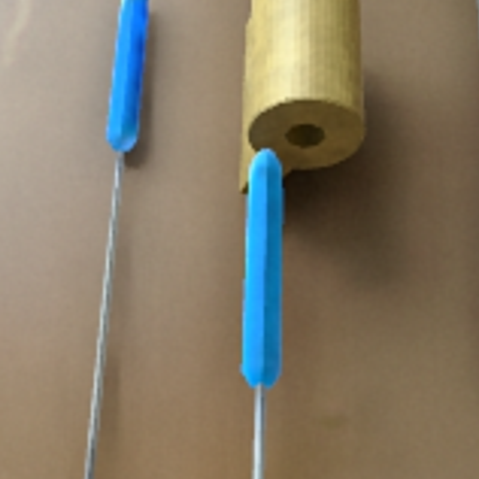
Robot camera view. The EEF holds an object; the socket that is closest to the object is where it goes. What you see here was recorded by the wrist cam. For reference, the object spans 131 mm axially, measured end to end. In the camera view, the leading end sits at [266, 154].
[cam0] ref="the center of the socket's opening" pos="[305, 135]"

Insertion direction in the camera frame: [0.07, -0.85, 0.52]
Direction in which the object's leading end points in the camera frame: [0.08, -0.82, 0.57]
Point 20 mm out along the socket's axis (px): [305, 231]
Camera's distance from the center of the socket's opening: 17.9 cm
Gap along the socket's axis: 4.4 mm
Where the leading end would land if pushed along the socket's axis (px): [266, 134]
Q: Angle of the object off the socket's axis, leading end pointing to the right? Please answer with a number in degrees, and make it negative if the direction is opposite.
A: 0
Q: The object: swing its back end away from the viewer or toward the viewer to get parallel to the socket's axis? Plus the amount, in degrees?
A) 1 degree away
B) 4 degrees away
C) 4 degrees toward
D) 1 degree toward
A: B
